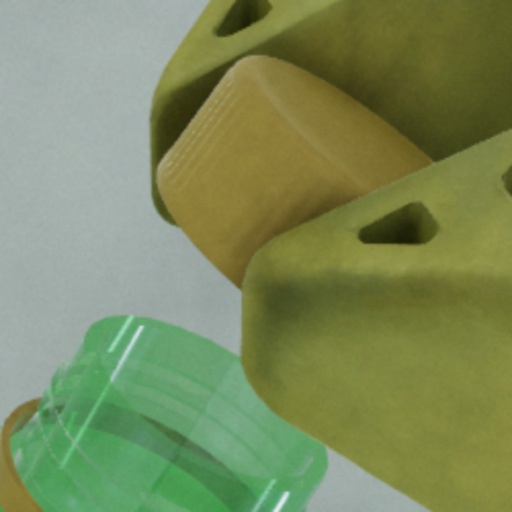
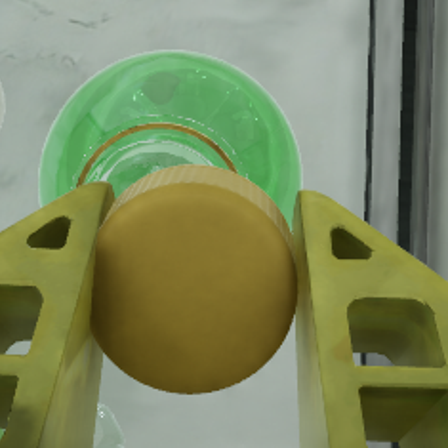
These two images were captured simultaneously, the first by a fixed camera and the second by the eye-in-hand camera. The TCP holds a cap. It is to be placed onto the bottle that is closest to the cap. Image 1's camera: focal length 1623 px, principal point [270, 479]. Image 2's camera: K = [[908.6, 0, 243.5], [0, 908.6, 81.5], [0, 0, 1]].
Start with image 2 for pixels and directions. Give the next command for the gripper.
Tilt the cap's tail end 2° right and 5° up in the image, pivoting on its leading end. Shift the cap 6.6 mm left and 4.9 mm up in the image. Then push it straight on.
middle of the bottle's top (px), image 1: [209, 400]
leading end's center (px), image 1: [293, 264]
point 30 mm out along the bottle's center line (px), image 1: [384, 115]
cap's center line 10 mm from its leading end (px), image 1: [359, 178]
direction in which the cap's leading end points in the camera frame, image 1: [-0.58, 0.71, 0.40]
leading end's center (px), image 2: [194, 264]
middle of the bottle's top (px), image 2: [154, 219]
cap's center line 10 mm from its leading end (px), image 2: [190, 286]
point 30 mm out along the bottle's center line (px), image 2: [139, 254]
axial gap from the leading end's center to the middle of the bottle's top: 12.2 mm
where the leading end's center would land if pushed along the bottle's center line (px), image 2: [196, 249]
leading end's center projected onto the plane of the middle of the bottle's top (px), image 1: [228, 369]
